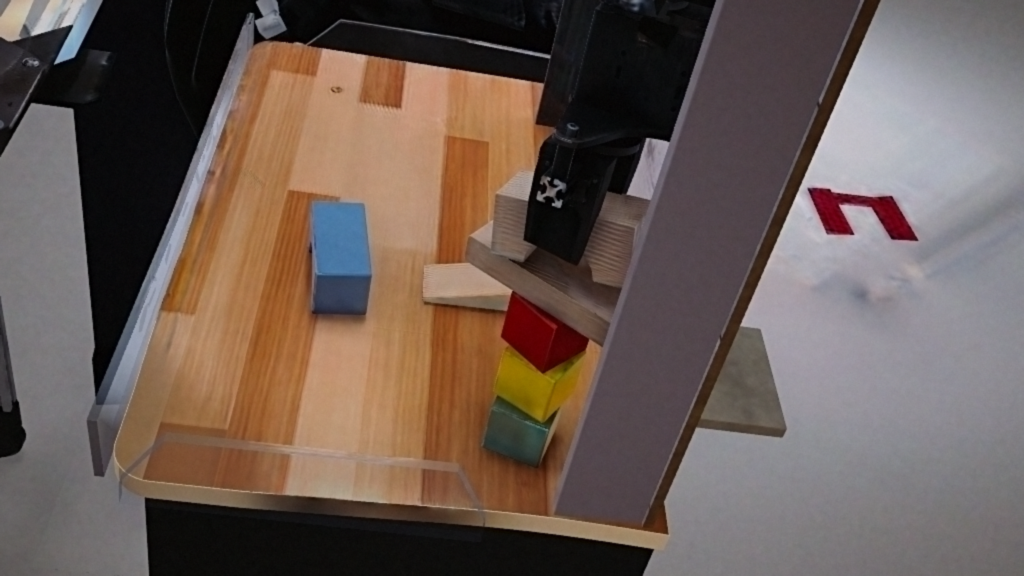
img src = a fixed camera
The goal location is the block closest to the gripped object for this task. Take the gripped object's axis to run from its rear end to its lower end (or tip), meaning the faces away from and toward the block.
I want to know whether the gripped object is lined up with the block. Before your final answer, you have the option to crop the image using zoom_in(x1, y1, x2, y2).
zoom_in(380, 90, 770, 480)
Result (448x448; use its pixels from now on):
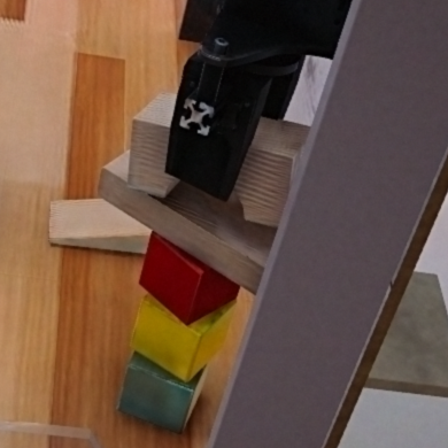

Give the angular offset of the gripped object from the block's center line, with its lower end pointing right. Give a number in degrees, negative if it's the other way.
+8

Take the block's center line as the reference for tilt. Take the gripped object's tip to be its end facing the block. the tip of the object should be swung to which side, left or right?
left

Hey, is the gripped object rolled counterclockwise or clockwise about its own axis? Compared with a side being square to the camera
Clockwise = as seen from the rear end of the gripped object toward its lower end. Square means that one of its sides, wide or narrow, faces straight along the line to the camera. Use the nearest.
clockwise

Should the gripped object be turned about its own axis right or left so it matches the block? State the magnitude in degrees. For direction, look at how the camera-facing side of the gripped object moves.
left, 13°

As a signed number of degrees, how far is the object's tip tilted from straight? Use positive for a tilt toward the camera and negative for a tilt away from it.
+9°
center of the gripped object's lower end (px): (216, 193)
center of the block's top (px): (217, 207)
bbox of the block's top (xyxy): [100, 136, 336, 287]
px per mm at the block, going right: 2.6
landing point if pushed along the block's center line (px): (212, 207)
